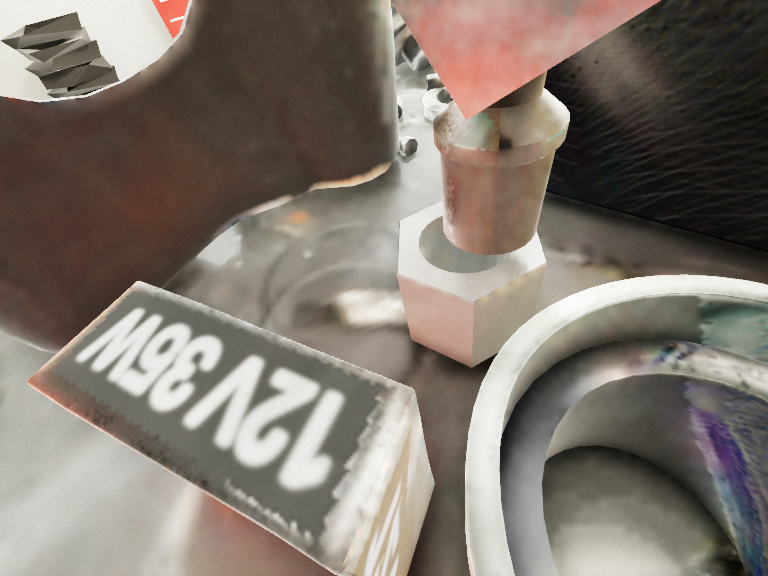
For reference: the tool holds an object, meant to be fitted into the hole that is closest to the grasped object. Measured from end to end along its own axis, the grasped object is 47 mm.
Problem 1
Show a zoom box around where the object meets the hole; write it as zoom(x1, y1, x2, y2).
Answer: zoom(290, 60, 620, 390)
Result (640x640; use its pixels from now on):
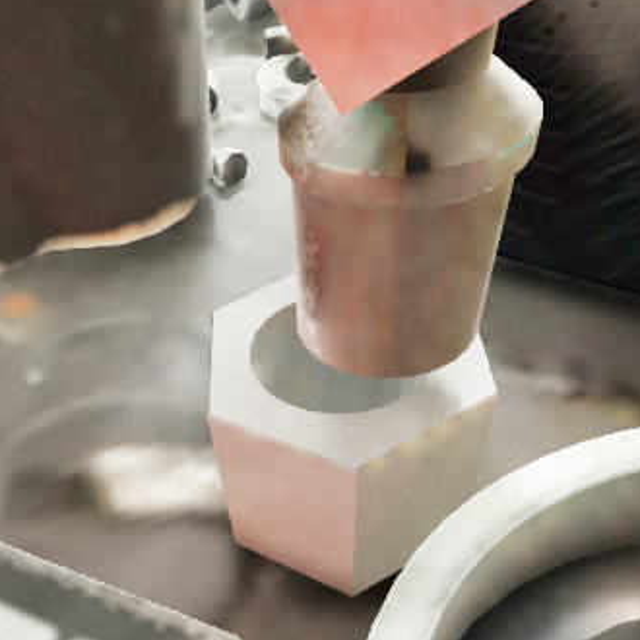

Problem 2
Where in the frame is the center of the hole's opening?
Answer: [340, 347]

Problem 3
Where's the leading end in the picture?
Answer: [384, 319]

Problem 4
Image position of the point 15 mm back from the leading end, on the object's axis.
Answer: [395, 197]

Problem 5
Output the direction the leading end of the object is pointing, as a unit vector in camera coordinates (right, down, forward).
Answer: [0.15, 0.65, 0.74]

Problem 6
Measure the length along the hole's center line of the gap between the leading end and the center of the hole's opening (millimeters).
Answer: 10.7

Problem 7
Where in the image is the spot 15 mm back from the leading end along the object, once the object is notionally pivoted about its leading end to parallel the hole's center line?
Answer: [392, 200]

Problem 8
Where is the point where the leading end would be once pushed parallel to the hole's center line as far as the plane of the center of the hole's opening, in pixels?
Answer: [380, 384]

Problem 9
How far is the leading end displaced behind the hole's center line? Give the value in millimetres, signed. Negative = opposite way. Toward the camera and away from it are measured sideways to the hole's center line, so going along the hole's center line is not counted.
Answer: -6.7

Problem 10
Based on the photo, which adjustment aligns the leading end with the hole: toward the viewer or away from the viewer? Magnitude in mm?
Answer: 6.7 mm away
